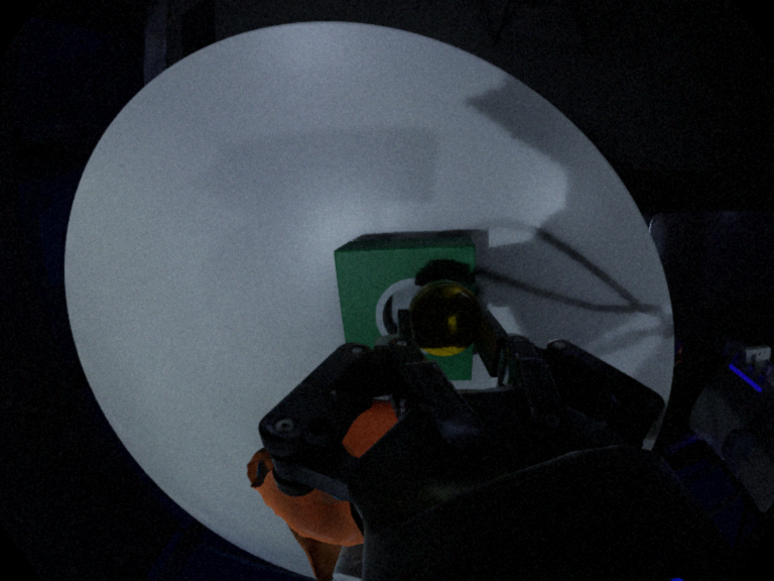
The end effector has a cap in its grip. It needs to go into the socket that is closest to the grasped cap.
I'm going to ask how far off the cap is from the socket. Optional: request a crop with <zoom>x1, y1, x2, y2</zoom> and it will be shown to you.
<zoom>330, 180, 560, 410</zoom>
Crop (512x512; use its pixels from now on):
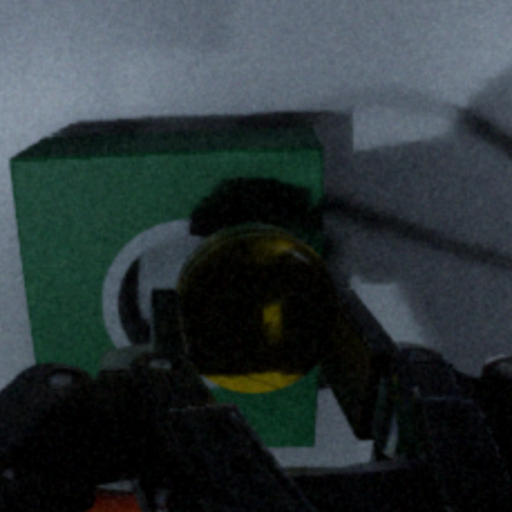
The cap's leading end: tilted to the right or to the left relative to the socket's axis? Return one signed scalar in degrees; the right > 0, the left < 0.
-7.5
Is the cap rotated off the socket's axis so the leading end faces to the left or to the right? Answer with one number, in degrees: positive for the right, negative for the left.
-7.5
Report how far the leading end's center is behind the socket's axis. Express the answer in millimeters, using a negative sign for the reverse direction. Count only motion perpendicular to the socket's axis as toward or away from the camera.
-7.7
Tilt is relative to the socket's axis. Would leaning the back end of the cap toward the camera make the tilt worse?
Yes
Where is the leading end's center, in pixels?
(251, 299)
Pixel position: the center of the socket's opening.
(192, 308)
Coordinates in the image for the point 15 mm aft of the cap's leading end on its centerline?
(259, 318)
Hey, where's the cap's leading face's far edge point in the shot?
(242, 371)
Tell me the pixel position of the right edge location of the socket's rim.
(268, 316)
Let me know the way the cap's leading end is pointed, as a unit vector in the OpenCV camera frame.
[0.03, -0.23, 0.97]
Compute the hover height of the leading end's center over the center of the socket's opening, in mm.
7.7 mm
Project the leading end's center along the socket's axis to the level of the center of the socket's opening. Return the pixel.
(251, 288)
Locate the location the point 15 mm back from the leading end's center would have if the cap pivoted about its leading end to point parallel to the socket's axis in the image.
(250, 324)
